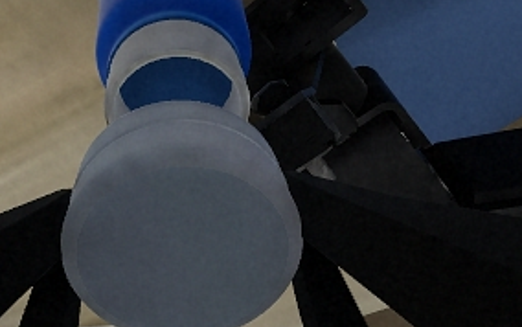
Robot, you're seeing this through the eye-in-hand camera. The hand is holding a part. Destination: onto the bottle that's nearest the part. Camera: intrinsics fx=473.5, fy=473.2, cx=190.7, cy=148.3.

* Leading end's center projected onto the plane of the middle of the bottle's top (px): (175, 125)
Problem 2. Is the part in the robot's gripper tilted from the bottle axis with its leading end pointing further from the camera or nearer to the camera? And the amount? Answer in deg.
11.2° further
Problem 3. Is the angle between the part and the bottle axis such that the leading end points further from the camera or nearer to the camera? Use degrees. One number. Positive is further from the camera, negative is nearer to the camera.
11.2
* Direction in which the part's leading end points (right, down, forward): [-0.05, -0.45, 0.89]
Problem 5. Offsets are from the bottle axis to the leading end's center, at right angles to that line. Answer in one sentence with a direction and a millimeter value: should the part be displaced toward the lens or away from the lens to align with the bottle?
It should be displaced 3.2 mm toward the lens.
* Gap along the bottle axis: 24.1 mm
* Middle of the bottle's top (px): (177, 114)
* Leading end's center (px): (179, 194)
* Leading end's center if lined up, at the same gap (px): (182, 182)
